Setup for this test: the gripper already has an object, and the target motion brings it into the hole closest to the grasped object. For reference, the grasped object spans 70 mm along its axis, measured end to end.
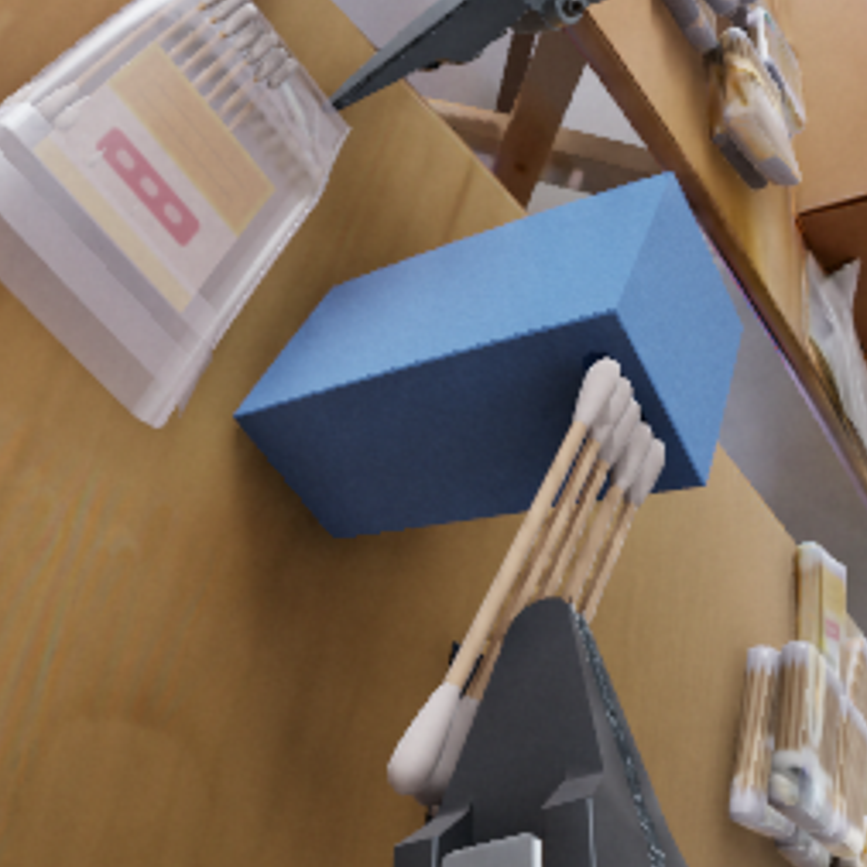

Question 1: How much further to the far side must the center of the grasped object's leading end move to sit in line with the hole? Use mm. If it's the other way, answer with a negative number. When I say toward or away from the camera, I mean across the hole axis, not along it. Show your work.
Leading end at x=633, y=403, hole at x=619, y=406
Gap along the axis ≈ 2.1 mm
Pushed straight in, it lands at x=636, y=394
Its miss has a component of 17.0 px to the near side
Scale that way ≈ 4.81 px/mm
Offset = 17.0 / 4.81 = 3.5 mm
Final answer: 3.5
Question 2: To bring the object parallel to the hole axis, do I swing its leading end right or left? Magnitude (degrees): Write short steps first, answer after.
Leading end at x=633, y=403
30 mm back along its center line: x=565, y=555
If it were straight, that would be at x=580, y=553
The difference has a component of 13.3 px left
At about 7.73 px/mm, that's 13.3 / 7.73 = 1.7 mm
Its tail end leans asin(1.7 / 30) = 3° that way, so its leading end points right
Final answer: 3° left
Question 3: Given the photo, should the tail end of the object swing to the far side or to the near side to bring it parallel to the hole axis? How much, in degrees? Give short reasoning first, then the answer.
If it were straight, the object would be seen about 42° from end-on
It's seen about 46° from end-on
Its tail end leans 46 - 42 = 4° to the far side, so its leading end points to the near side
Final answer: 4° to the near side
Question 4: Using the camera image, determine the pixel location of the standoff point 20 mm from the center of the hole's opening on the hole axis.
x=586, y=498
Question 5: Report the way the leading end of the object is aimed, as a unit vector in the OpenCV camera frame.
[0.39, -0.73, 0.57]
